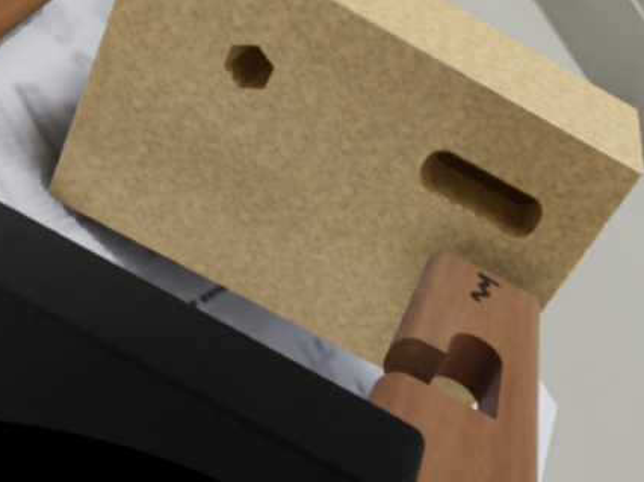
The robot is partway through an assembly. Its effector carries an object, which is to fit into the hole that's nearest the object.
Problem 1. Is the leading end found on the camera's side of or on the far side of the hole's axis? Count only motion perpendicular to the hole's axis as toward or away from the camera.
Far side
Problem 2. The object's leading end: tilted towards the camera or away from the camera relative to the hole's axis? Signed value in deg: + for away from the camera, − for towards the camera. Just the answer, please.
15.1
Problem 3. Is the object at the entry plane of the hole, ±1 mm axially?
No
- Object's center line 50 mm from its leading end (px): [452, 431]
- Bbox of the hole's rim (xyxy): [419, 150, 542, 237]
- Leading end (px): [481, 291]
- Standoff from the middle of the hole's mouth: 13.7 mm
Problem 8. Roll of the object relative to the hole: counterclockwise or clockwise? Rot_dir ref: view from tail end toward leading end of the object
Counterclockwise
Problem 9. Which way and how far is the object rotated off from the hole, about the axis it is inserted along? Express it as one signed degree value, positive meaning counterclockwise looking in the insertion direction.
+2.5°
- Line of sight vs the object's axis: 24.9°
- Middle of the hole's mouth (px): [480, 194]
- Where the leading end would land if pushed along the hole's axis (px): [491, 255]
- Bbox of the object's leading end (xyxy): [423, 251, 540, 330]
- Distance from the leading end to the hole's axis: 17.3 mm
